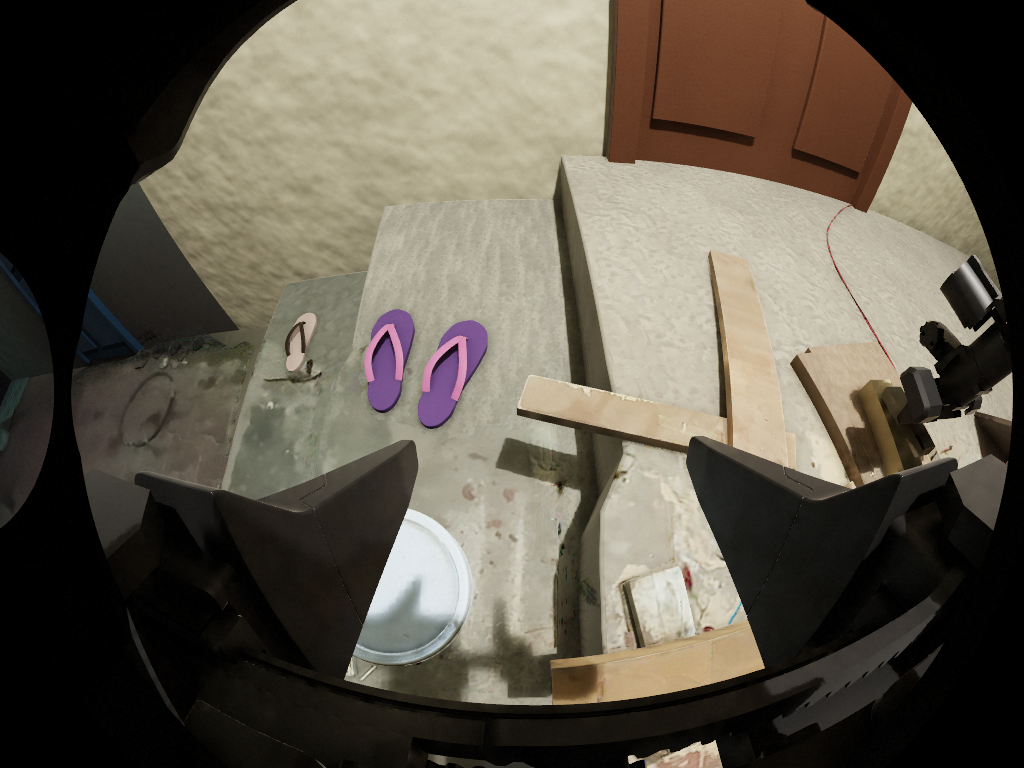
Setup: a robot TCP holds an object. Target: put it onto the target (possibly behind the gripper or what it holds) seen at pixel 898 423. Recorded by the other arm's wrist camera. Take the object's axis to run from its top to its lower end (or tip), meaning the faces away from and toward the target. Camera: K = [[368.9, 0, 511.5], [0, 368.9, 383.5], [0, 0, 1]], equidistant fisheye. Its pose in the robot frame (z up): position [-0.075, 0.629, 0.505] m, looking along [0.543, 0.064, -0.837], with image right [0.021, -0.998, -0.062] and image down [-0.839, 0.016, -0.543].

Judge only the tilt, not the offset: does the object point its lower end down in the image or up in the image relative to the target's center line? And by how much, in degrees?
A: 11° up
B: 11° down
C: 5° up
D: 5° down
B
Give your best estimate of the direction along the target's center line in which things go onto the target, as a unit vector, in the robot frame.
[0.00, 0.00, -1.00]
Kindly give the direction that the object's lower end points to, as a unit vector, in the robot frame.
[-0.20, -0.01, -0.98]
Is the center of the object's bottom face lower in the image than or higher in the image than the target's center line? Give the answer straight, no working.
Lower
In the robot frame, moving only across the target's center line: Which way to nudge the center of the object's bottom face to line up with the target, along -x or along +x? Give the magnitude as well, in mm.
8 mm +x
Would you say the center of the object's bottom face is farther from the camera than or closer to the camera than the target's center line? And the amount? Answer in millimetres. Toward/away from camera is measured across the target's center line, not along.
Unclear from this view: probably between 14 mm closer and 1 mm closer. A closer look or another angle would help.
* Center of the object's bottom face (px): (904, 424)
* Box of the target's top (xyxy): [869, 379, 924, 475]
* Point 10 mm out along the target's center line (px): (903, 420)
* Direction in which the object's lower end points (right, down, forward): [0.07, 0.70, 0.71]
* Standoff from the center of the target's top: 14 mm
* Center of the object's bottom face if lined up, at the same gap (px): (904, 419)
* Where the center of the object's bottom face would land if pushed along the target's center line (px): (898, 428)
